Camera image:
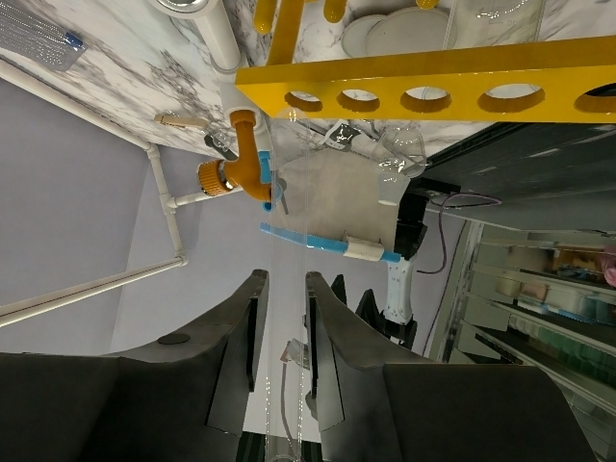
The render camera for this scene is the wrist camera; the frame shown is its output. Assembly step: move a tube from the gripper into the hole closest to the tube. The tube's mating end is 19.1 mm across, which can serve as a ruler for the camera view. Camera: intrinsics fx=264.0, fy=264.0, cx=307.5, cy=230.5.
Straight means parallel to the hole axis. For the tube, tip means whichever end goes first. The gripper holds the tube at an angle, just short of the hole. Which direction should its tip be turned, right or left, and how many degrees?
Right, 11 degrees
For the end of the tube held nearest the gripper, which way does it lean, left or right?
right
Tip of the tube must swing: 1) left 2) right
2
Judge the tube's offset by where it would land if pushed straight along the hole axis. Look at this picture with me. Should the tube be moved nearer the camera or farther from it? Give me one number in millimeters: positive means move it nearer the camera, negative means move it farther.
-6.3 mm
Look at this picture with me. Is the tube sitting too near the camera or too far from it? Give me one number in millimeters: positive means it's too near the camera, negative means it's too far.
+6.3 mm
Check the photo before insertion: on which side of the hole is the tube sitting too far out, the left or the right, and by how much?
The left, 5.4 mm
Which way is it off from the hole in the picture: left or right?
Left
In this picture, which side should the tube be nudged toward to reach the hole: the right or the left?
It should be nudged toward the right.
